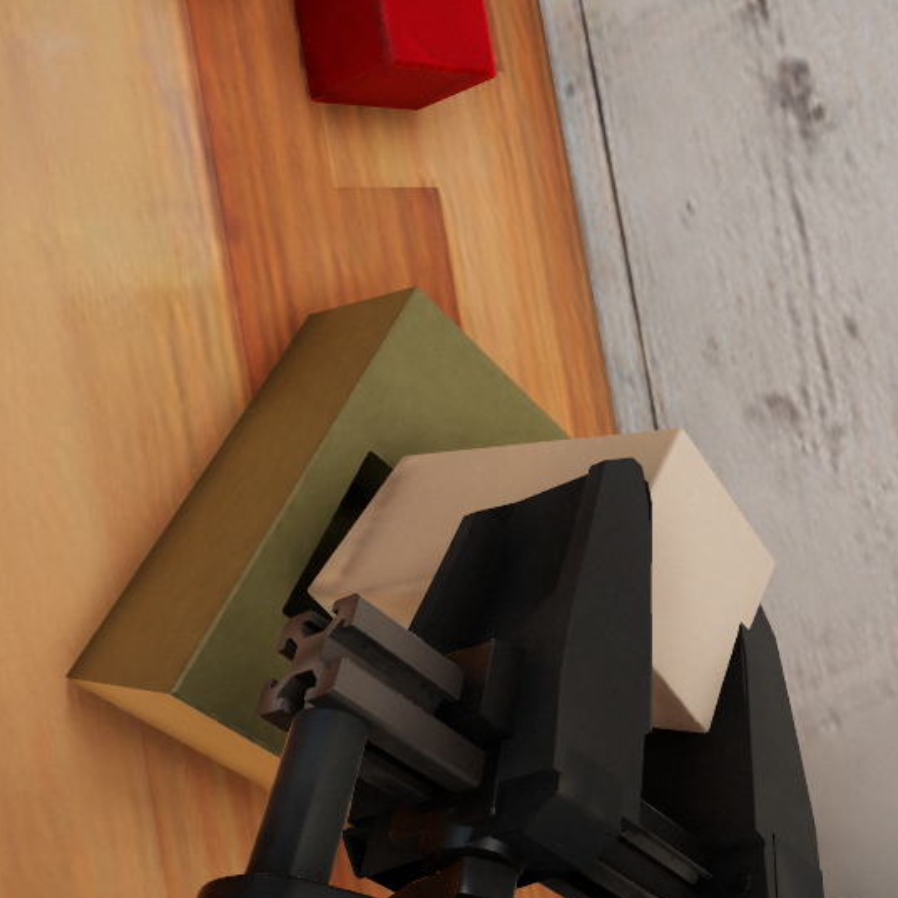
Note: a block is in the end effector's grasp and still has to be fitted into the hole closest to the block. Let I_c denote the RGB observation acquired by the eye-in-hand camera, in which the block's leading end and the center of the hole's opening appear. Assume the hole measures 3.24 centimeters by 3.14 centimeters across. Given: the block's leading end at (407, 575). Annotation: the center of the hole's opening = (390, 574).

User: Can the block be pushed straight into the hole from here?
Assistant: Not yet. Roll the block 9 deg counterclockwise, as seen from its back end. Then slide it straight in.
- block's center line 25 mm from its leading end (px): (504, 575)
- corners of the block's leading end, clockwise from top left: (402, 455), (497, 565), (413, 700), (301, 588)
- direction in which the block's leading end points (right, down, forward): [-0.76, 0.16, 0.63]
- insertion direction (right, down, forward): [-0.76, 0.16, 0.63]
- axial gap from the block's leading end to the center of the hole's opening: 4.6 mm
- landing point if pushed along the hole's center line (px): (391, 575)
